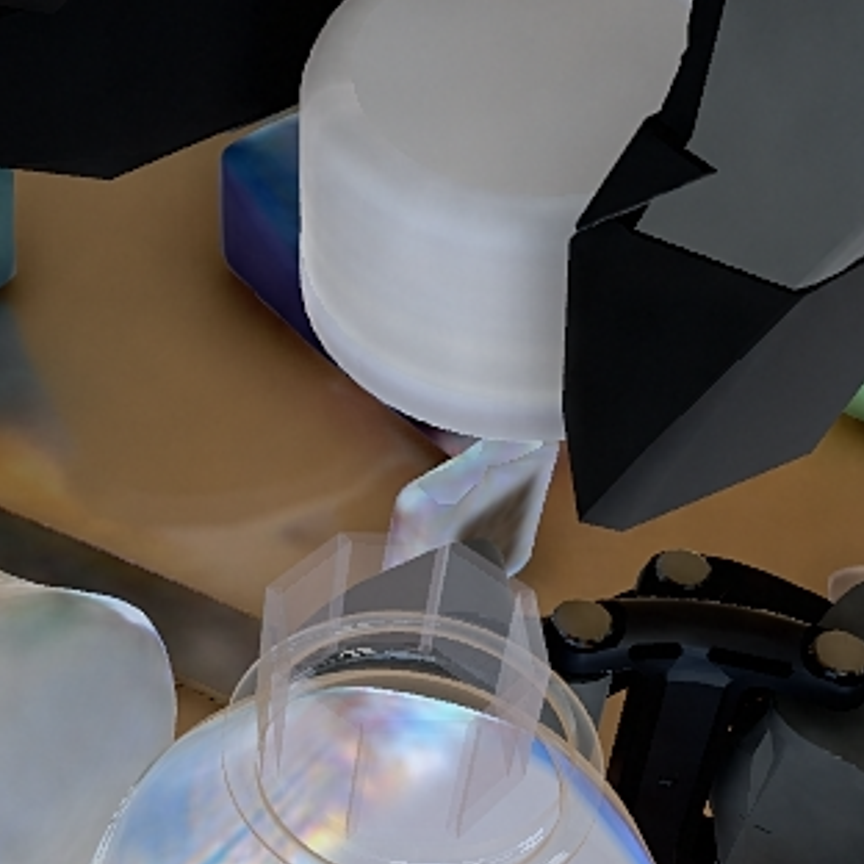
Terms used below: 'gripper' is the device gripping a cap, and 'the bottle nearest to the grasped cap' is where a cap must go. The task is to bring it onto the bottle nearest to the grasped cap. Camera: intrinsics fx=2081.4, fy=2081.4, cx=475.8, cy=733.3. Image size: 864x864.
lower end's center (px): [521, 280]
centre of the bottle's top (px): [407, 628]
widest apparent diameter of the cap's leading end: 439 px
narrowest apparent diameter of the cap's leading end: 310 px
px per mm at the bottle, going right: 12.1
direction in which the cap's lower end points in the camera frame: [-0.04, 0.56, 0.83]

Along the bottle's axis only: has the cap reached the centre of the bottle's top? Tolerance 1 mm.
no
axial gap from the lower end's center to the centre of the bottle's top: 38.1 mm

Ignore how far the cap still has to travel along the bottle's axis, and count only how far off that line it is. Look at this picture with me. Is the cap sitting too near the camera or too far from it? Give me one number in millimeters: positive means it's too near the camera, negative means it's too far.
+3.0 mm

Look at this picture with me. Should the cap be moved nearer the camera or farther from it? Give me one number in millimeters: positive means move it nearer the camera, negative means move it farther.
-3.0 mm

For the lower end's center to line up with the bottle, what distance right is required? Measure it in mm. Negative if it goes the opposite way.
-3.6

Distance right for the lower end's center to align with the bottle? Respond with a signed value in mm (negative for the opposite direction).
-3.6

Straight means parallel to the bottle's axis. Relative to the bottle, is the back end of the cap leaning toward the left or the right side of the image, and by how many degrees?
Toward the left side, 5 degrees

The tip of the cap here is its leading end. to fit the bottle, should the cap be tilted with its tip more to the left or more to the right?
left

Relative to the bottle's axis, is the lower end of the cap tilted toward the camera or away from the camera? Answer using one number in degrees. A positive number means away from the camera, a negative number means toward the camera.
8

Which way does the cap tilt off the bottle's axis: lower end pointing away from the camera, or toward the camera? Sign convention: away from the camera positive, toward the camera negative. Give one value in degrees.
8
